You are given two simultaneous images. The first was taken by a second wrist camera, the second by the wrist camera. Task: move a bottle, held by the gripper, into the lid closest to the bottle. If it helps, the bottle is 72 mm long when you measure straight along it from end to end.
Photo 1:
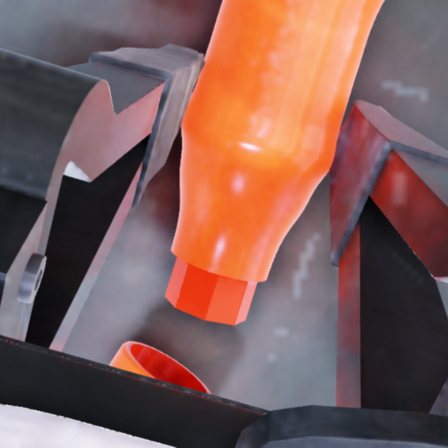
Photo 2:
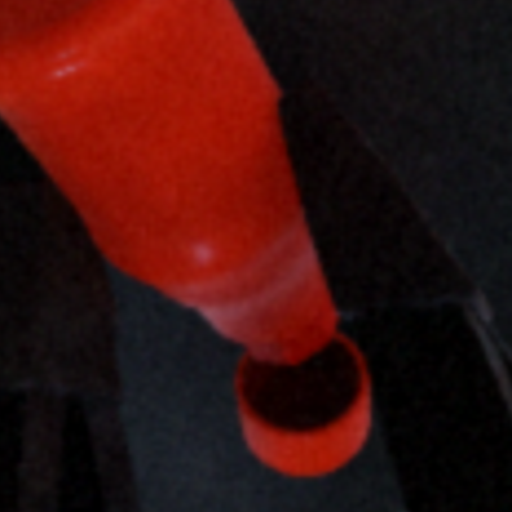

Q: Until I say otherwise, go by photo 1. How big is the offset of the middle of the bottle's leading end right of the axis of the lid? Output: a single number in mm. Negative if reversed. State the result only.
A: -0.8
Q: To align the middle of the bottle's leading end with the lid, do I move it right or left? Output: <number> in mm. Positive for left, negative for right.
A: -0.8
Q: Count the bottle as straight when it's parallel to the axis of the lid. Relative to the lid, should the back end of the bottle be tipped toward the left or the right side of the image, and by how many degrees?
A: Toward the right side, 16 degrees
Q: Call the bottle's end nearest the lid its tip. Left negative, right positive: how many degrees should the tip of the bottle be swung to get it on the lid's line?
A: -16°
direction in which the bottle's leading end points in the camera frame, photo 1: [-0.30, 0.95, 0.07]
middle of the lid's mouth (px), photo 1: (169, 371)
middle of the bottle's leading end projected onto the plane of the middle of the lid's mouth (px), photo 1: (166, 367)
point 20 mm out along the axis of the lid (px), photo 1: (227, 282)
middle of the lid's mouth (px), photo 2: (301, 377)
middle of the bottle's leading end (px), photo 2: (290, 317)
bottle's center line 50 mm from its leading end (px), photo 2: (139, 90)
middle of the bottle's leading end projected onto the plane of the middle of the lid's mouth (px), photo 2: (296, 370)
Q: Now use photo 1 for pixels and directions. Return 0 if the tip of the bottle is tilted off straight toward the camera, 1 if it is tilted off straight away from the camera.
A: 1
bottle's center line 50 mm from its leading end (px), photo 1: (284, 54)
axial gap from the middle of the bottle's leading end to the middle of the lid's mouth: 13.3 mm
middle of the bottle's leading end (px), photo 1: (205, 308)
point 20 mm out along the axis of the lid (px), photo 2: (292, 295)
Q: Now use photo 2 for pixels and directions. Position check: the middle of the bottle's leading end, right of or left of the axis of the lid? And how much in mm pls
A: left, 0.6 mm
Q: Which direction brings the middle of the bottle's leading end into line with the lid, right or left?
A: right
